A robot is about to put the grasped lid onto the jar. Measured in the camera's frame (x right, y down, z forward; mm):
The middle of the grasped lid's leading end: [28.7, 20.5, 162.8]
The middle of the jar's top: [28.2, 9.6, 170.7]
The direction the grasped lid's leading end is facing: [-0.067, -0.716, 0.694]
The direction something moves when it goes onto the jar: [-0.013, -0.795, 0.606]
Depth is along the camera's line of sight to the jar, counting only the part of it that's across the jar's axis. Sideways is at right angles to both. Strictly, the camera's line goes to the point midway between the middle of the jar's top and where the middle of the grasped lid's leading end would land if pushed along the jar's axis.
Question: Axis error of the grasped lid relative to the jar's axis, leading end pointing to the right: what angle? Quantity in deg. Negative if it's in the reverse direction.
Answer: -4
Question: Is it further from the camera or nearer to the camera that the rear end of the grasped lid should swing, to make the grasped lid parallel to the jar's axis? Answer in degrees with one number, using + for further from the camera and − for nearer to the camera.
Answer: 6
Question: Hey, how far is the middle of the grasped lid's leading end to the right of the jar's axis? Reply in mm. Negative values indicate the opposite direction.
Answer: 0.2
